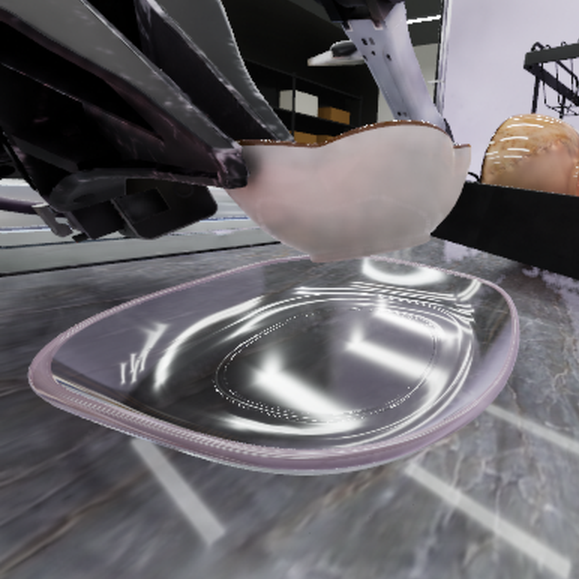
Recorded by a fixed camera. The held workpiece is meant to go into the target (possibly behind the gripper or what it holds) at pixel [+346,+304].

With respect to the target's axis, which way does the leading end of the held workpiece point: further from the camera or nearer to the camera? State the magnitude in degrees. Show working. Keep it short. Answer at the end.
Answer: If it were straight, the held workpiece would be seen about 76° from end-on
It's seen about 86° from end-on
Its rear end leans 86 - 76 = 10° further from the camera, so its leading end points nearer to the camera
=> Nearer, 10°
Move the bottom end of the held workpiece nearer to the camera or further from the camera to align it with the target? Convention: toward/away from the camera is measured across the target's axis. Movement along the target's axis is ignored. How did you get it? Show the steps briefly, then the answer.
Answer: Leading end at (374, 250), target at (346, 304)
Gap along the axis ≈ 20.8 mm
Pushed straight in, it lands at (371, 294)
Its miss has a component of 9.0 px further from the camera
Scale that way ≈ 0.89 px/mm
Offset = 9.0 / 0.89 = 10.1 mm
=> Nearer
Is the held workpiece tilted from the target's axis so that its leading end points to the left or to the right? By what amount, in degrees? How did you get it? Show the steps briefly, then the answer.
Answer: Leading end at (374, 250)
30 mm back along its center line: (362, 183)
If it were straight, that would be at (378, 182)
The difference has a component of 15.2 px to the left
At about 2.42 px/mm, that's 15.2 / 2.42 = 6.3 mm
Its rear end leans asin(6.3 / 30) = 12° that way, so its leading end points to the right
=> Right, 12°
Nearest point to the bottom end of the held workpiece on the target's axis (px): (348, 255)
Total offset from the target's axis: 14.2 mm
